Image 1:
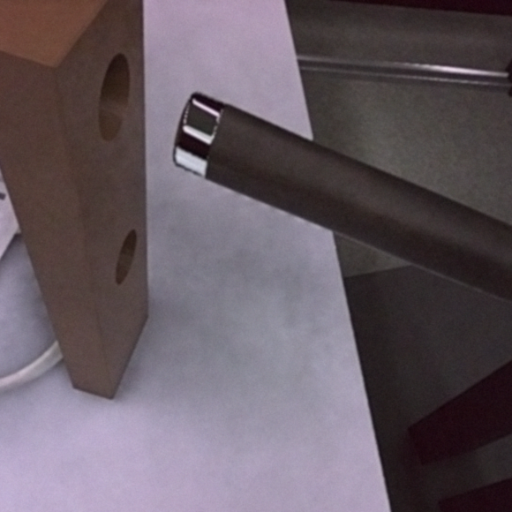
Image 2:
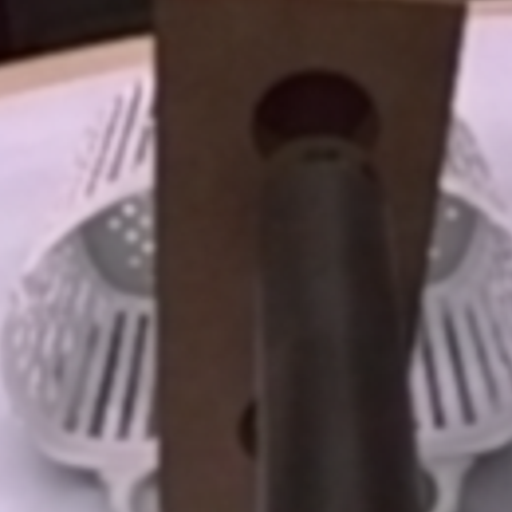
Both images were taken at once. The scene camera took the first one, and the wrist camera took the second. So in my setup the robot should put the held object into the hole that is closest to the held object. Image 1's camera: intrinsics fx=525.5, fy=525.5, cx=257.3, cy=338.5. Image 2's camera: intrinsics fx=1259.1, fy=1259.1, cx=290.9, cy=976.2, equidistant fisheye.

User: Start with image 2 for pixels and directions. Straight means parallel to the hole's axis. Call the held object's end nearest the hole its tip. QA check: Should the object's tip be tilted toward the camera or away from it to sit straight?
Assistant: The tip should be tilted 4° away from the camera.
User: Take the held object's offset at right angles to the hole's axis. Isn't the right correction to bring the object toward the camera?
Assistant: Yes
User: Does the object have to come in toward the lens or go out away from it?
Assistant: in
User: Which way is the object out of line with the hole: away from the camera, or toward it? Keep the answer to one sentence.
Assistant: It is out of line away from the camera.
